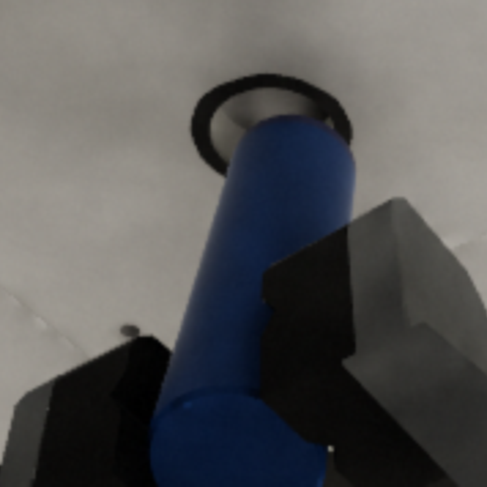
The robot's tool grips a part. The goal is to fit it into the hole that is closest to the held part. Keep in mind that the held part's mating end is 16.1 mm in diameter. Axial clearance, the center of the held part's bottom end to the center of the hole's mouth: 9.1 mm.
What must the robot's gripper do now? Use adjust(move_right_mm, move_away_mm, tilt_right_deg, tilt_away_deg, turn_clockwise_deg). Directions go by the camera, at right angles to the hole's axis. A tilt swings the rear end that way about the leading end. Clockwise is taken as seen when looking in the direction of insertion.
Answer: adjust(-3.2, 3.4, 4, 16, 0)

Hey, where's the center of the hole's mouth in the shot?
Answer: (272,134)

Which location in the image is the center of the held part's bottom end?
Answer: (293,168)

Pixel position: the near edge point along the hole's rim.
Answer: (276,88)

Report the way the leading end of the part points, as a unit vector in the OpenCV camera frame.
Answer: [0.08, -0.34, 0.94]

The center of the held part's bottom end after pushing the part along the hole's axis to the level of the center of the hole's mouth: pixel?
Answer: (297,118)

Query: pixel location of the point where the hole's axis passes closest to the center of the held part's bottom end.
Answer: (267,184)
